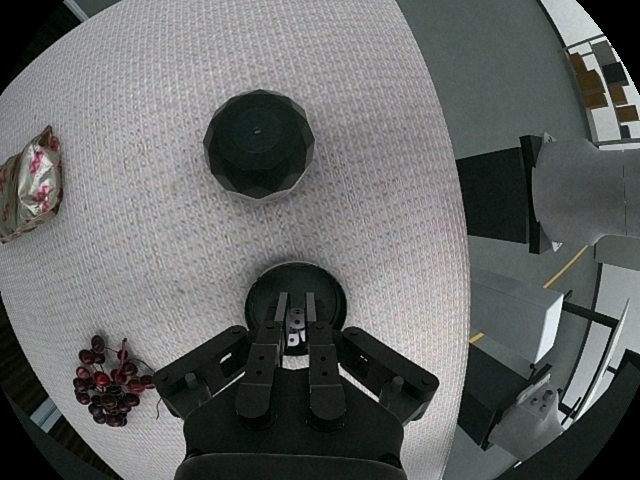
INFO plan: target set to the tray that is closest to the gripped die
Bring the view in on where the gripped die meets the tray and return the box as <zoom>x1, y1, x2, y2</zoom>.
<zoom>200, 210, 400, 410</zoom>
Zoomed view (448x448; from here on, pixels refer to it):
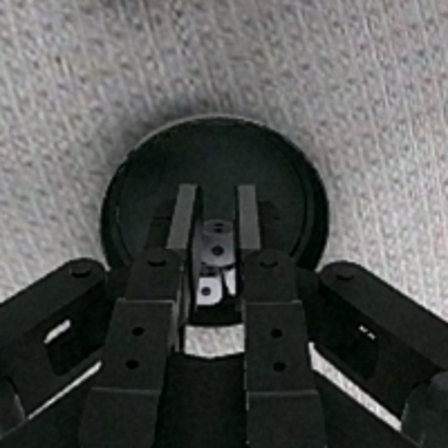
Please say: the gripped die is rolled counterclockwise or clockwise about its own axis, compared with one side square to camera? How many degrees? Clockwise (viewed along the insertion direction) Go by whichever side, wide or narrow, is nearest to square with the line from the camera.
Counterclockwise, 2°
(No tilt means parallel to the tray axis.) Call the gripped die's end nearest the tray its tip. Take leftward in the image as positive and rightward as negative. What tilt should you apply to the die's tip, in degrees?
9°
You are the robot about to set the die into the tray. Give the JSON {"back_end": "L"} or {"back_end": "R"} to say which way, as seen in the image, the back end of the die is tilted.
{"back_end": "L"}
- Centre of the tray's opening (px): (217,232)
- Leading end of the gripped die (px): (218,234)
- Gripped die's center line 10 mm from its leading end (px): (217,248)
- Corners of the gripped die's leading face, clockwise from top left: (202,219), (236,220), (234,250), (202,248)
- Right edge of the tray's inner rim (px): (325,201)
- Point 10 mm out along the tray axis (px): (221,244)
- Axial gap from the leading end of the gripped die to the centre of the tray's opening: 1.4 mm
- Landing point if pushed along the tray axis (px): (218,233)
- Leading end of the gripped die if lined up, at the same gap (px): (218,233)
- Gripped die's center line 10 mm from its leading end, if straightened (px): (222,247)
